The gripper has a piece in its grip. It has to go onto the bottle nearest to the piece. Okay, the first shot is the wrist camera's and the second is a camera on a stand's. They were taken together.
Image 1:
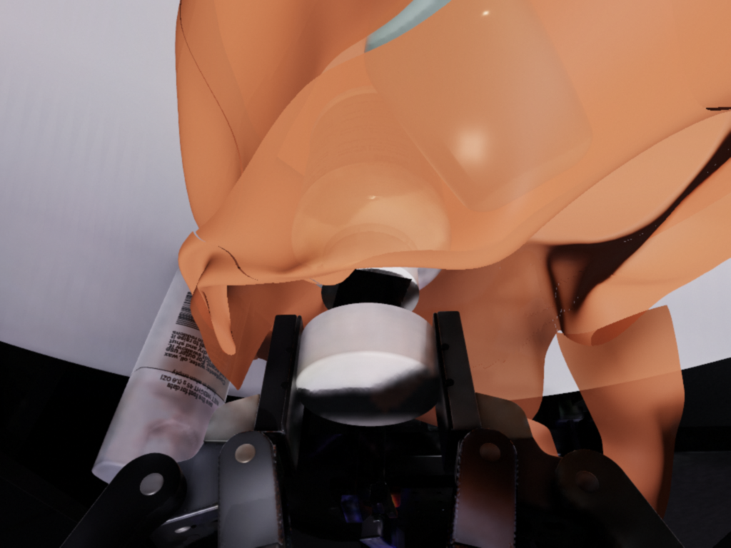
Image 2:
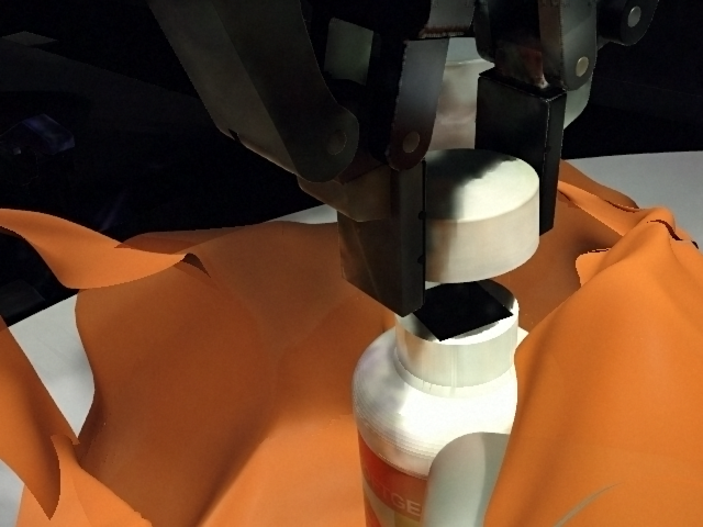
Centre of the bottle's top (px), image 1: (370, 295)
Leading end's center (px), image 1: (369, 345)
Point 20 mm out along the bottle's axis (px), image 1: (369, 347)
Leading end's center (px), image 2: (454, 239)
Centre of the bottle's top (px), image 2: (456, 307)
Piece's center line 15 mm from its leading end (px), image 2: (451, 182)
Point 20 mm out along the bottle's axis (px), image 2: (455, 237)
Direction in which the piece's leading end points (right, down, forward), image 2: [0.11, 0.86, 0.49]
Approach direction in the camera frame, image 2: [0.07, 0.85, 0.53]
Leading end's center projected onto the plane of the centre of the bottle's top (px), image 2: (455, 306)
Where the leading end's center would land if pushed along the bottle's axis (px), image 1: (370, 296)

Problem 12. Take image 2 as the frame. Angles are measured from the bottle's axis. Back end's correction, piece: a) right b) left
a

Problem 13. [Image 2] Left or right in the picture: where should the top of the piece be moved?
Right

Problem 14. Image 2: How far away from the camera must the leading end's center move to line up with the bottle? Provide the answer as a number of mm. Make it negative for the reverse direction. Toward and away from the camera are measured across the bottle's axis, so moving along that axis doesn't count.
0

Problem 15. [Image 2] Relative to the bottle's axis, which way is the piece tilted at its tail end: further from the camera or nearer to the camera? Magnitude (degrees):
Further, 2°

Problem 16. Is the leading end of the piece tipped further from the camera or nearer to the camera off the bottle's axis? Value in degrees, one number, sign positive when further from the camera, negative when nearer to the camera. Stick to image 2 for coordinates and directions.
-2
